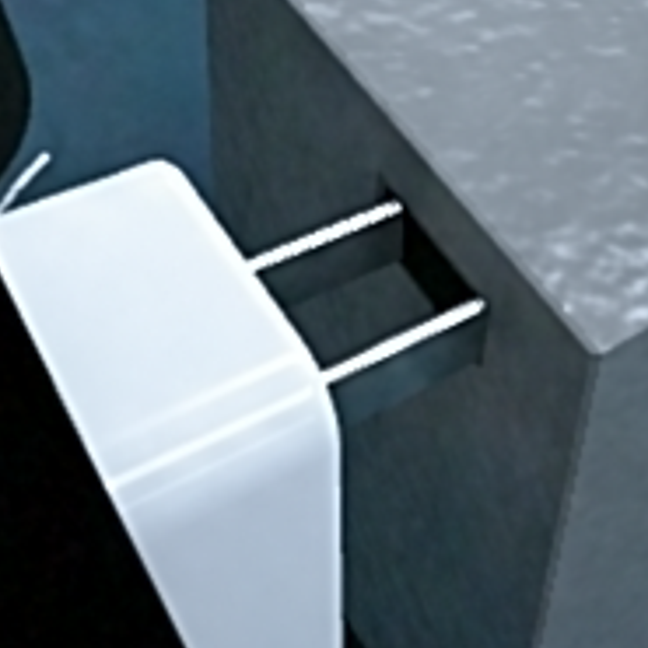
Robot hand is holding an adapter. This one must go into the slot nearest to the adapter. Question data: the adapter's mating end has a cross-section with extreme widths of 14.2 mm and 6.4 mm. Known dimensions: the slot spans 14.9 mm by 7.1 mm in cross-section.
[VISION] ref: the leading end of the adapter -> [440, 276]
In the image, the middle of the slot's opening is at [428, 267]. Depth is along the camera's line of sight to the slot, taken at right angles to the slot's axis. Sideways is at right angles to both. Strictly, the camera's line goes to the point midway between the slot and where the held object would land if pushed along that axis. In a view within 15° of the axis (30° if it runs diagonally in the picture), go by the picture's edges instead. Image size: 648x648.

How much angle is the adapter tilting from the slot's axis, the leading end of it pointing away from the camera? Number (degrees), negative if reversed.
-0.7
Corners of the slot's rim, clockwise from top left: [384, 183], [480, 299], [473, 354], [381, 239]

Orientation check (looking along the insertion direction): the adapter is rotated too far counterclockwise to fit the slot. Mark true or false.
True

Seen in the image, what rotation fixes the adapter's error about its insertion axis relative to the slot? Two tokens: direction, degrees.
clockwise 3.8

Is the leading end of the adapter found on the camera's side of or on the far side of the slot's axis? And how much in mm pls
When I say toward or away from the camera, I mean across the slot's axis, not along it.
5.4 mm to the camera's side

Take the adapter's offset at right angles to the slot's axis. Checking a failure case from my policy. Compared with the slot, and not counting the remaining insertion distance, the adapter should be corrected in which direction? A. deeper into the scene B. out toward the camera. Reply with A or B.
A
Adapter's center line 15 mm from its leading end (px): [262, 356]
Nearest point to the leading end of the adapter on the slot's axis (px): [411, 275]
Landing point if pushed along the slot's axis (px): [457, 268]
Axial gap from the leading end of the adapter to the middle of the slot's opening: 1.6 mm

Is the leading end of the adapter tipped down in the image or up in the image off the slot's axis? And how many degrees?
0.9° down
